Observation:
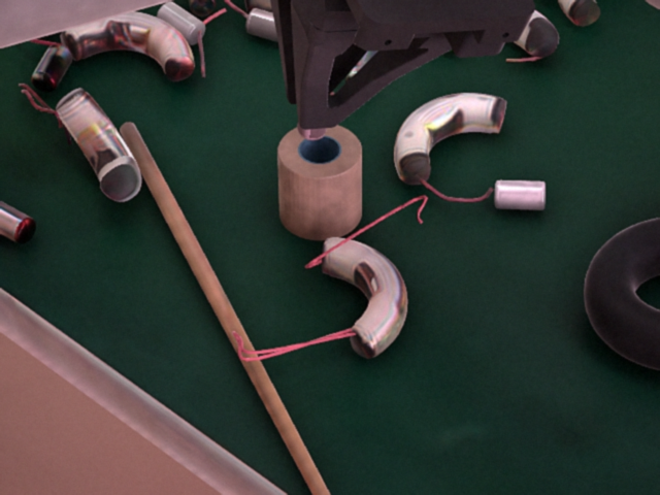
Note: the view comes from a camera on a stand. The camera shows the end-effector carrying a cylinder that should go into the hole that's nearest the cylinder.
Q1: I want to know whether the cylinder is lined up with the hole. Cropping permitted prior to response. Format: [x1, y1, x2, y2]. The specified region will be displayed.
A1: [260, 100, 370, 210]
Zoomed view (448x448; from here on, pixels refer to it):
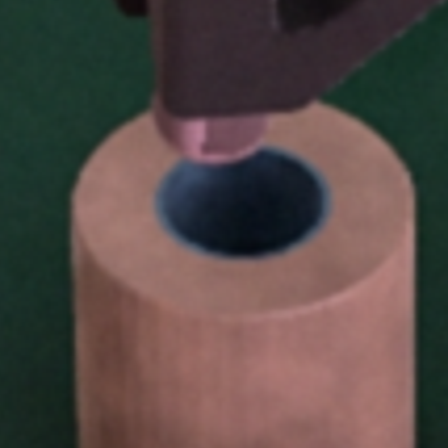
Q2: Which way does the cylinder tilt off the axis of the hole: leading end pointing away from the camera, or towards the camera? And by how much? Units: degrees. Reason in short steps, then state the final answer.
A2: If it were straight, the cylinder would be seen about 49° from end-on
It's seen about 41° from end-on
Its top leans 49 - 41 = 8° towards the camera, so its leading end points away from the camera
Answer: 8° away
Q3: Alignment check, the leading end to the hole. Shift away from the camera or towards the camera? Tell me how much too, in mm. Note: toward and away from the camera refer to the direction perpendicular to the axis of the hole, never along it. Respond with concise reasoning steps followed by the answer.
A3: Leading end at (210, 124), hole at (243, 201)
Gap along the axis ≈ 10.5 mm
Pushed straight in, it lands at (211, 211)
Its miss has a component of 9.0 px towards the camera
Scale that way ≈ 7.19 px/mm
Offset = 9.0 / 7.19 = 1.3 mm
Answer: 1.3 mm away
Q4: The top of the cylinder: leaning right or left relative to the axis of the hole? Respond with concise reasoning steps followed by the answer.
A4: Leading end at (210, 124)
10 mm back along its center line: (218, 51)
If it were straight, that would be at (208, 40)
The difference has a component of 9.4 px right
At about 11.06 px/mm, that's 9.4 / 11.06 = 0.8 mm
Its top leans asin(0.8 / 10) = 5° that way, so its leading end points left
Answer: right
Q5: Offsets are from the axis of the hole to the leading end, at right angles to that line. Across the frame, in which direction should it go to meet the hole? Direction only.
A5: right
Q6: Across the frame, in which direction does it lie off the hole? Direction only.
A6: left
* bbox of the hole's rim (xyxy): [162, 148, 323, 255]
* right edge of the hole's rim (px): (324, 200)
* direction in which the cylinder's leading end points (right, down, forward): [-0.08, 0.62, 0.78]
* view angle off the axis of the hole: 49°
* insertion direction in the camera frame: [0.01, 0.72, 0.69]
